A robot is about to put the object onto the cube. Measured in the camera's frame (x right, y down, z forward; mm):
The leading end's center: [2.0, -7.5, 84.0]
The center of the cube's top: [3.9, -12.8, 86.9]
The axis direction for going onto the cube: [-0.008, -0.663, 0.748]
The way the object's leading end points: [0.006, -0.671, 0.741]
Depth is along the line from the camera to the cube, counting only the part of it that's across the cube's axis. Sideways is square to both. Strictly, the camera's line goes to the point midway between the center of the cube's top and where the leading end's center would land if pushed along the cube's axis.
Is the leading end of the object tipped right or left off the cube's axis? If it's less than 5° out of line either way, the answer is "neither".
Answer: neither
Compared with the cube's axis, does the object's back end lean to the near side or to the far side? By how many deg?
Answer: Far side, 1°
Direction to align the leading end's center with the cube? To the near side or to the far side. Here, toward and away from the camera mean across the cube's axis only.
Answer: Near side
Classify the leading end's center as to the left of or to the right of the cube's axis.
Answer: Left
